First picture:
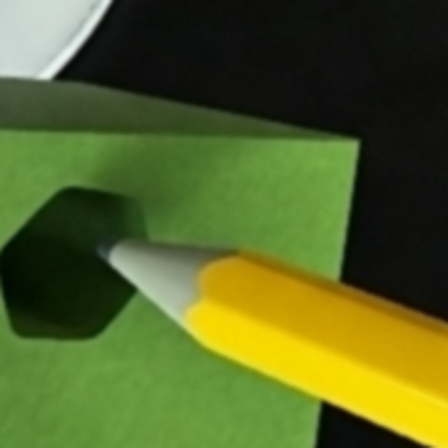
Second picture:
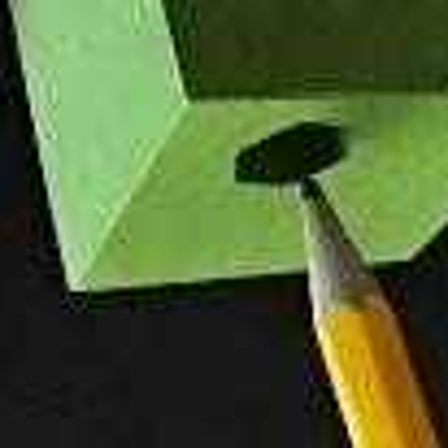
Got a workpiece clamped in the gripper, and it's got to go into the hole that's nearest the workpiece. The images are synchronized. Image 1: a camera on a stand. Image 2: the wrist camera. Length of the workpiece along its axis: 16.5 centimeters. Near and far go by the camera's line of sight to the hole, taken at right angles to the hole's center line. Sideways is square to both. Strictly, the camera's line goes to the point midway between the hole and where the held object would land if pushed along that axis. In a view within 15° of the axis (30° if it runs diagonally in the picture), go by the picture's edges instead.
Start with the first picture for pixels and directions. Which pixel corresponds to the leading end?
(104, 245)
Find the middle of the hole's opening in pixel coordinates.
(80, 264)
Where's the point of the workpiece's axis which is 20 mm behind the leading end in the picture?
(286, 320)
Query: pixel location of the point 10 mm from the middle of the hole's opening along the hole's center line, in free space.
(156, 291)
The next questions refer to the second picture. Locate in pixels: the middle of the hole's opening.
(294, 155)
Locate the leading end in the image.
(307, 178)
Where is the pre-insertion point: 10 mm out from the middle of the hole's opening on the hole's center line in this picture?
(321, 242)
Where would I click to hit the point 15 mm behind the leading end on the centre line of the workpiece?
(353, 318)
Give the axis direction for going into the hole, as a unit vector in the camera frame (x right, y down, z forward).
[-0.30, -0.85, 0.43]
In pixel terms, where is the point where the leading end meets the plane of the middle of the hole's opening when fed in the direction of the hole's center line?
(296, 143)
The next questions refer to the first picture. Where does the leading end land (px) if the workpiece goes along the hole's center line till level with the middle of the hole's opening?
(73, 235)
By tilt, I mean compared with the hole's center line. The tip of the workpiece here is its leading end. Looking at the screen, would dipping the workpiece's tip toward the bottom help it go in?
Yes
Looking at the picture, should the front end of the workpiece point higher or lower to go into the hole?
lower
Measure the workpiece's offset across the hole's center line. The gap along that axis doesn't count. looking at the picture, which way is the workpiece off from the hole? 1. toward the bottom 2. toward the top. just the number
2
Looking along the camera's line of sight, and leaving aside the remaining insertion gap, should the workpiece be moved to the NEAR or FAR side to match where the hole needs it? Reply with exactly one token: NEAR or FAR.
FAR
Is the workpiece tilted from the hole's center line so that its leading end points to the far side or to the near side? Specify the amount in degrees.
5° to the near side
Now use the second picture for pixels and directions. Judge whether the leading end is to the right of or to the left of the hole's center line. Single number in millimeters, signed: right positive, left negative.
+1
